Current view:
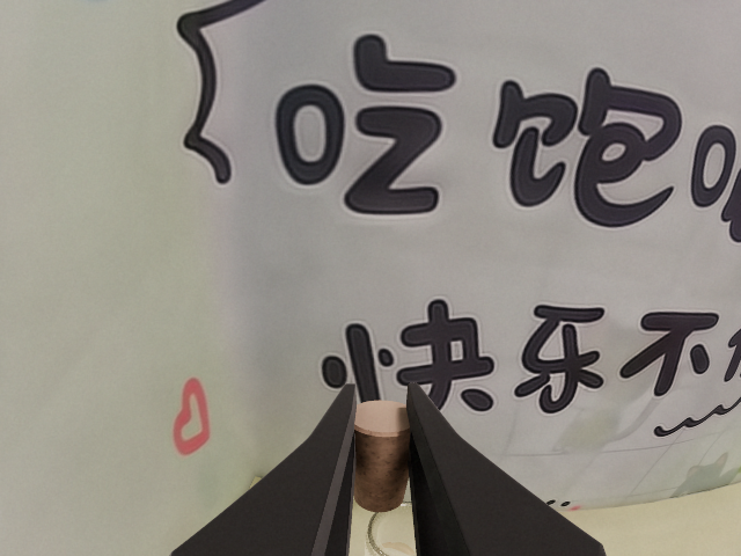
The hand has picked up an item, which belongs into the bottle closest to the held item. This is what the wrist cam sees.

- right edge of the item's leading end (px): (403, 500)
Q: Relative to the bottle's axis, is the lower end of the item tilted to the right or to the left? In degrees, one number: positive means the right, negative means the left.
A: 4.4
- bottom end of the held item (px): (378, 498)
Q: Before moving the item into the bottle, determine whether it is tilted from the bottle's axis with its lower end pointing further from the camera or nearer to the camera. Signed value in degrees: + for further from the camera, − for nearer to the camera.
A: -21.9
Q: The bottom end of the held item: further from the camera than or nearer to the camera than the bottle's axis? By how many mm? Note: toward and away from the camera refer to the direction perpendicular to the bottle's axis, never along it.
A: further, 3 mm
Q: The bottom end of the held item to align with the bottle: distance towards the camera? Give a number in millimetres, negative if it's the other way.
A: 3
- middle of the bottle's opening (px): (404, 529)
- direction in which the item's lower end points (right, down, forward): [-0.03, 0.99, 0.11]
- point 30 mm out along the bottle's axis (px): (415, 495)
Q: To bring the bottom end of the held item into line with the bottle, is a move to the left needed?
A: no
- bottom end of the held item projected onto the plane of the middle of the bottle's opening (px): (376, 518)
